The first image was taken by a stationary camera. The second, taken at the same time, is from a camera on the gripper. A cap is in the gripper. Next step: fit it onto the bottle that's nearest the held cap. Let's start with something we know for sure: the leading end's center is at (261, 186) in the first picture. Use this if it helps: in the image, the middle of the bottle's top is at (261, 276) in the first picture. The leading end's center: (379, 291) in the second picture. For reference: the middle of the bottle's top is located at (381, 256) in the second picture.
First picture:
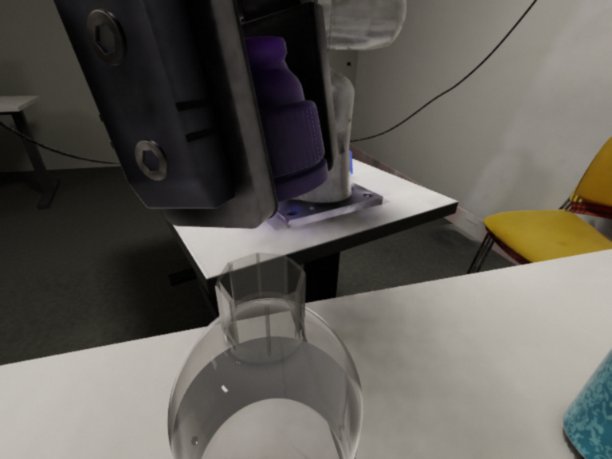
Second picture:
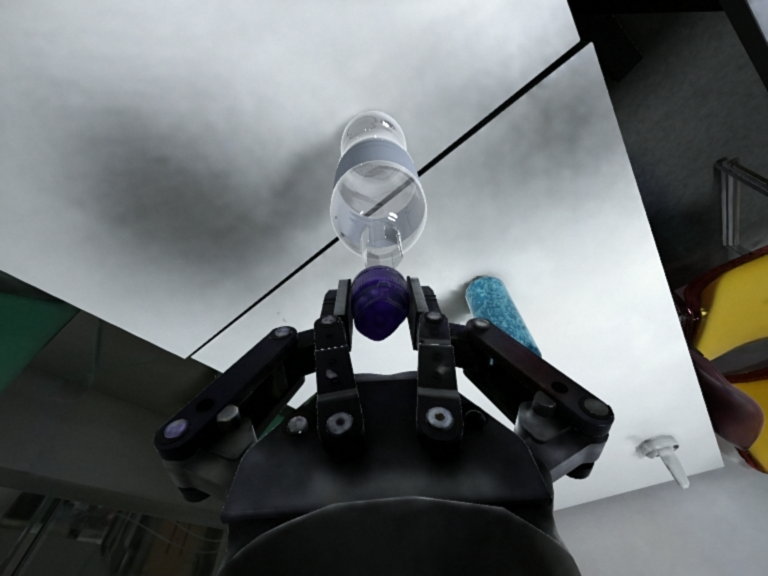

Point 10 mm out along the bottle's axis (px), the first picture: (259, 248)
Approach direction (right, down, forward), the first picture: [-0.03, 0.88, 0.48]
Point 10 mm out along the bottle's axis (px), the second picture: (382, 265)
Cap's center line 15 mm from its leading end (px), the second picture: (380, 306)
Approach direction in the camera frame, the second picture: [-0.05, -0.64, 0.77]
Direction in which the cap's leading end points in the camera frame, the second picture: [-0.04, -0.48, 0.88]
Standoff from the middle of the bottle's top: 29.9 mm
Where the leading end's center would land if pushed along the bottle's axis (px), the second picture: (377, 260)
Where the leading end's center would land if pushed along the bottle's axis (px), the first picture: (265, 284)

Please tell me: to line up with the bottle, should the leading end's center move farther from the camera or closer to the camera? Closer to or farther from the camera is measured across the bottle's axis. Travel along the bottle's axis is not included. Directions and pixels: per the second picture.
Closer

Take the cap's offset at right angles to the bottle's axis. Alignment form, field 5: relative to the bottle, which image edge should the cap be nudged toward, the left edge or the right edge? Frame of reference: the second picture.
Right edge

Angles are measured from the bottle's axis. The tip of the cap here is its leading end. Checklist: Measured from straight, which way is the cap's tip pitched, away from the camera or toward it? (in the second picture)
The tip is pitched 11° away from the camera.

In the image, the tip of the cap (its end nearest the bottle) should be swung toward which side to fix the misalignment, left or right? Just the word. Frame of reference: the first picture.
left
